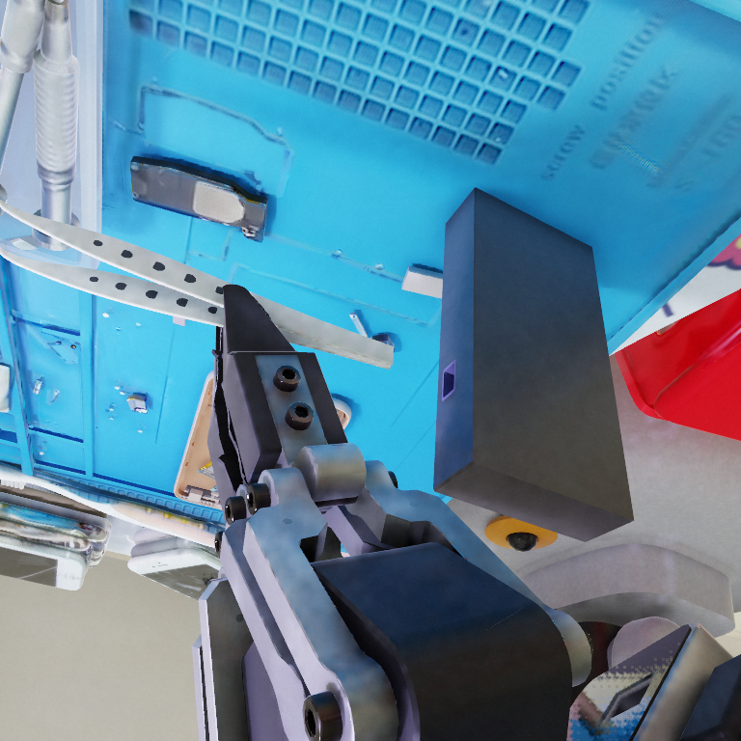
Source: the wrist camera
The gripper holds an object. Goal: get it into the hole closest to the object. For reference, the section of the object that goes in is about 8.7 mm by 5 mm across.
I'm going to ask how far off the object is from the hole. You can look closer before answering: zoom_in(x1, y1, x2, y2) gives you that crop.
zoom_in(270, 270, 470, 470)
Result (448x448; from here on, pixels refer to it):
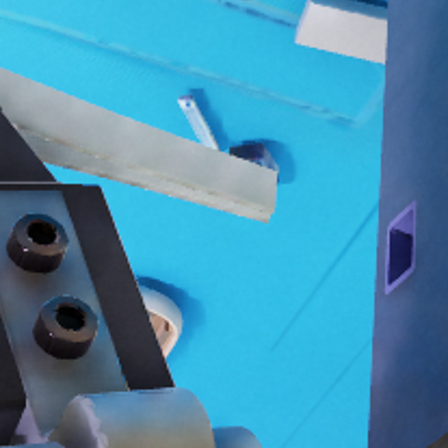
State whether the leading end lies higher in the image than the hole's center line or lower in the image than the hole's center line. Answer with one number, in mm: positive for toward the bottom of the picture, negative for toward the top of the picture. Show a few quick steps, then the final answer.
Leading end at (272, 197), hole at (400, 247)
Gap along the axis ≈ 18.8 mm
Pushed straight in, it lands at (400, 248)
Its miss has a component of 1.3 px toward the bottom of the picture
Scale that way ≈ 7.8 px/mm
Offset = 1.3 / 7.8 = 0.2 mm
Answer: 0.2
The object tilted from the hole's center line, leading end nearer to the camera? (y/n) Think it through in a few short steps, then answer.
If it were straight, the object would be seen about 71° from end-on
It's seen about 77° from end-on
Its rear end leans 77 - 71 = 6° further from the camera, so its leading end points nearer to the camera
Answer: Yes
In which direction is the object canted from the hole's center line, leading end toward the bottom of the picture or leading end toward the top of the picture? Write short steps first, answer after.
Leading end at (272, 197)
30 mm back along its center line: (40, 122)
If it were straight, that would be at (49, 108)
The difference has a component of 16.7 px toward the bottom of the picture
At about 8.4 px/mm, that's 16.7 / 8.4 = 2.0 mm
Its rear end leans asin(2.0 / 30) = 4° that way, so its leading end points toward the top of the picture
Answer: Up
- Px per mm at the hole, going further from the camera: 3.3
